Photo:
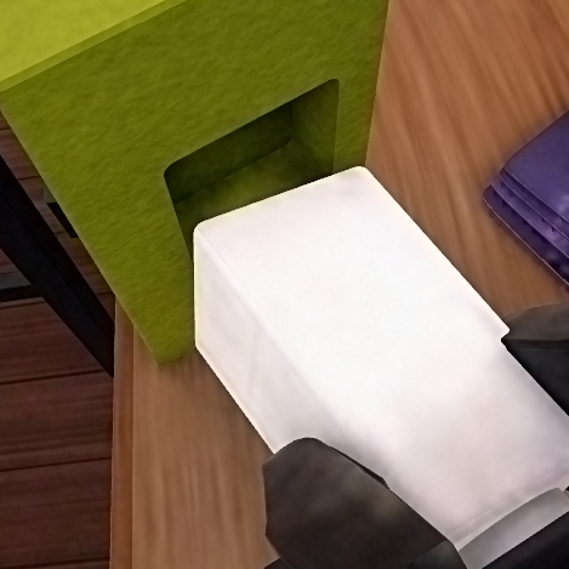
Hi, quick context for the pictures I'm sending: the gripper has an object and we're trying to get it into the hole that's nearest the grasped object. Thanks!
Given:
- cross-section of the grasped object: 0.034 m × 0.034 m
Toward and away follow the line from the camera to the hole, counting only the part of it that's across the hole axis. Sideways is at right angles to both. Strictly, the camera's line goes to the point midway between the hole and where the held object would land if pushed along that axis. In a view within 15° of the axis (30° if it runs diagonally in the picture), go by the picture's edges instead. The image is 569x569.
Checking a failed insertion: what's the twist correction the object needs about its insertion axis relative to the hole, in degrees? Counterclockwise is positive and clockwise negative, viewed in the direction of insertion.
14°

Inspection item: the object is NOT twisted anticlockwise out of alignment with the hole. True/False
True

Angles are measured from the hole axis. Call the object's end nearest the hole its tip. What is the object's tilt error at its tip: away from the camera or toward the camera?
The tip is off by 9° away from the camera.

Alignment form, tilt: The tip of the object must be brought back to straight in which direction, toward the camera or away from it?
The tip must be brought back 9° toward the camera.

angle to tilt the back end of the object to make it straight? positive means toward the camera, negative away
-9°

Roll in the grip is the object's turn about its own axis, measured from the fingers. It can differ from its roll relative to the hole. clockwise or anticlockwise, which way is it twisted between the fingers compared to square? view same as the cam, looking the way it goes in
clockwise

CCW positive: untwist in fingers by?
+14°

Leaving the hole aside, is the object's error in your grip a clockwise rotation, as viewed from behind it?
Yes

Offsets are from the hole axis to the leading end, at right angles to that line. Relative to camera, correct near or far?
Near

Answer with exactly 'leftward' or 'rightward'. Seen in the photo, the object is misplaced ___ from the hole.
leftward
